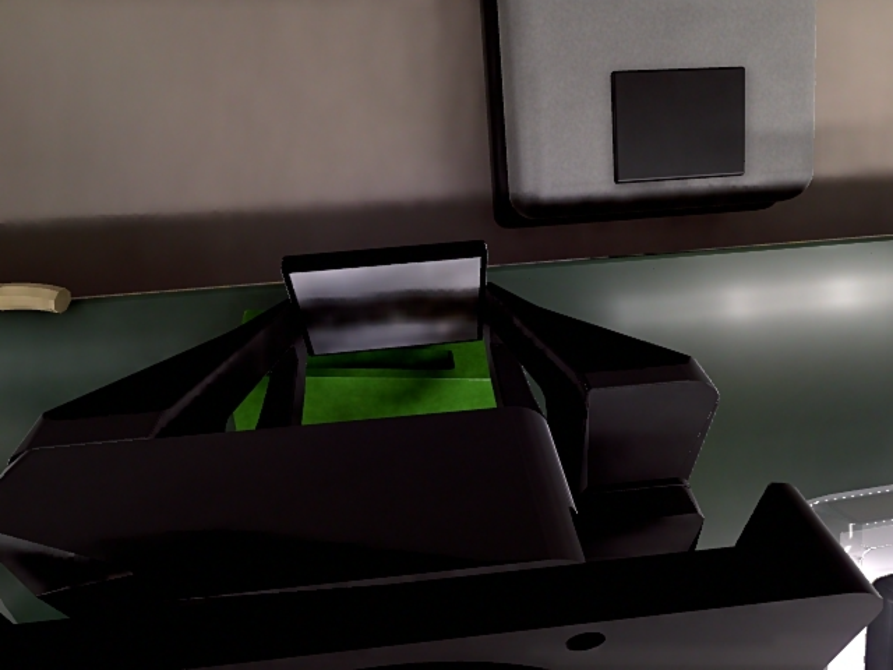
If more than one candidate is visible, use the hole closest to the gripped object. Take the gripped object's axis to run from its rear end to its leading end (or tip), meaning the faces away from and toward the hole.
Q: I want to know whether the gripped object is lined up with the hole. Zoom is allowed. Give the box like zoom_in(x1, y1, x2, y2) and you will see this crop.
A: zoom_in(40, 140, 540, 640)
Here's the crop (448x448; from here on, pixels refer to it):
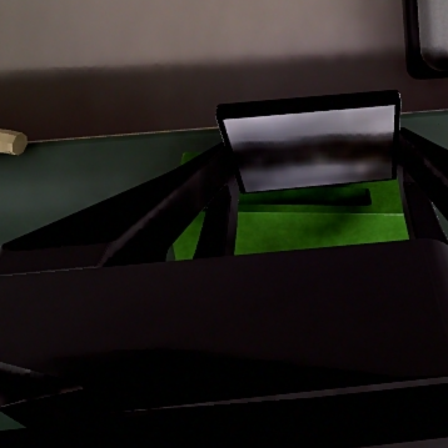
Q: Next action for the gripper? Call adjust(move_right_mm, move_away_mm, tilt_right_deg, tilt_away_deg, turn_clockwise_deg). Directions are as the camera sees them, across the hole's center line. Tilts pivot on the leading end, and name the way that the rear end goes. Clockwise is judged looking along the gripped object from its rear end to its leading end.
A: adjust(-9.2, -2.1, 9, 7, 0)
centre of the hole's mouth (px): (290, 195)
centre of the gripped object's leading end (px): (319, 181)
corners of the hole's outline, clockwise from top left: (206, 184), (369, 188), (372, 205), (202, 203)
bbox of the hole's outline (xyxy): [202, 184, 372, 205]
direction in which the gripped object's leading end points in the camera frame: [0.02, 0.67, 0.74]
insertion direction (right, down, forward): [-0.13, 0.75, 0.65]
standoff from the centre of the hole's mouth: 5 mm
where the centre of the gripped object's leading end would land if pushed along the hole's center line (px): (318, 192)
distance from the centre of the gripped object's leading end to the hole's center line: 9 mm
